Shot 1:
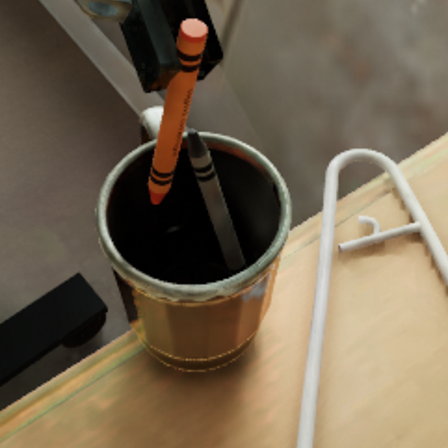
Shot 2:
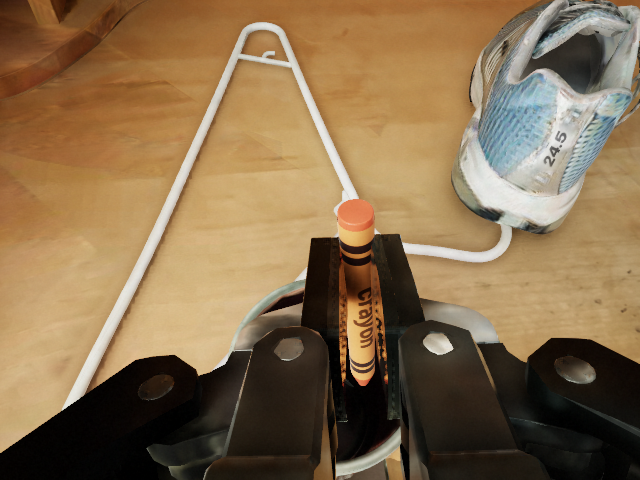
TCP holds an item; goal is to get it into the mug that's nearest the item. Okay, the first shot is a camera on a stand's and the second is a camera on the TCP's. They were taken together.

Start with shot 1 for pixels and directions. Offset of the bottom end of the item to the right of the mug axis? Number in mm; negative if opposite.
-14
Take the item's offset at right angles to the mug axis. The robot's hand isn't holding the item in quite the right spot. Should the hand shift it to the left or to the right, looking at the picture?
It should shift it to the right.
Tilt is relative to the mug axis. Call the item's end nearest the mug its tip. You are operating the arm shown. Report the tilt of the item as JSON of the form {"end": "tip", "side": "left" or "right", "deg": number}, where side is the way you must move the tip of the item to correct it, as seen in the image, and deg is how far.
{"end": "tip", "side": "right", "deg": 10}
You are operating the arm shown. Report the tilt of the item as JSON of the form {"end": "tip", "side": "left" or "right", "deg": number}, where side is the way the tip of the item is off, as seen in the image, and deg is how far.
{"end": "tip", "side": "left", "deg": 10}
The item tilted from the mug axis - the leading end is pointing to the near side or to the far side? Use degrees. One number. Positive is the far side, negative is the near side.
2
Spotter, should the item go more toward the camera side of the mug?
Yes
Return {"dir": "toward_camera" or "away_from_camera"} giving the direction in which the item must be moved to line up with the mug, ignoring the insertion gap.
{"dir": "toward_camera"}
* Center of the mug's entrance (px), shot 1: (193, 205)
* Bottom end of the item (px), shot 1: (155, 201)
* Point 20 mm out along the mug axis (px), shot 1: (192, 173)
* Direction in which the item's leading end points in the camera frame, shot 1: [-0.22, 0.61, 0.76]
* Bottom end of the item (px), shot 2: (363, 382)
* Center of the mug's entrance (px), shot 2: (328, 363)
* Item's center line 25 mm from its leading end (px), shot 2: (361, 350)
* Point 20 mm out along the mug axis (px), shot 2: (333, 341)
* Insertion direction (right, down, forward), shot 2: [-0.07, 0.57, 0.82]
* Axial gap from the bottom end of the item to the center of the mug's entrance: 1 mm
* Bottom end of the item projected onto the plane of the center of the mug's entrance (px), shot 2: (362, 383)
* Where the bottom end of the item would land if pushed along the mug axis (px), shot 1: (155, 203)
